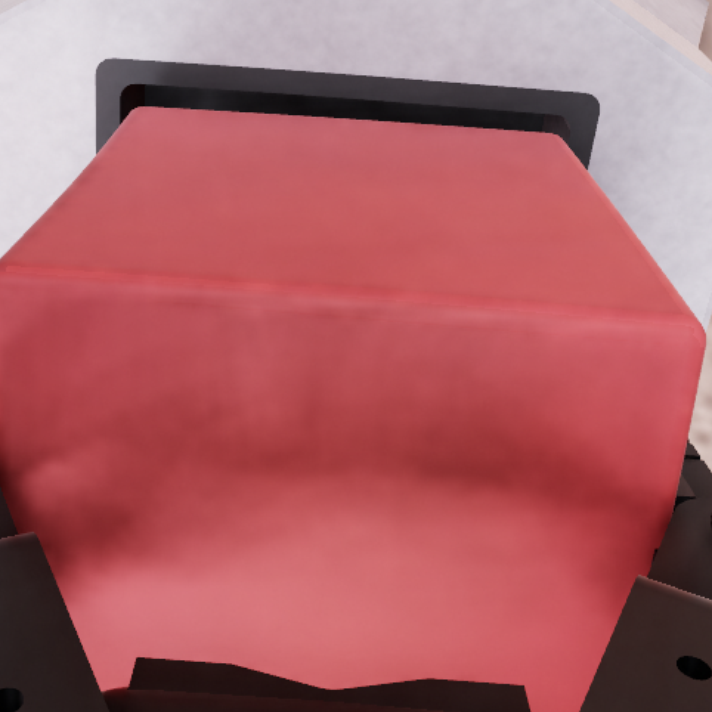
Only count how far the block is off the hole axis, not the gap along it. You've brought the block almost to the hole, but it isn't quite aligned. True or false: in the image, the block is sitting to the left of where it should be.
False
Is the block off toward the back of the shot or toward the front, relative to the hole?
Toward the front
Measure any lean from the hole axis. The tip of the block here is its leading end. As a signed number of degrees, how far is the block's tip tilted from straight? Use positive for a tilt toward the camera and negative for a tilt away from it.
-6°
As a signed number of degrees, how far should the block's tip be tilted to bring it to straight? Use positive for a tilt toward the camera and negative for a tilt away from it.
+6°
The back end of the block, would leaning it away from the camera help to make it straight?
Yes
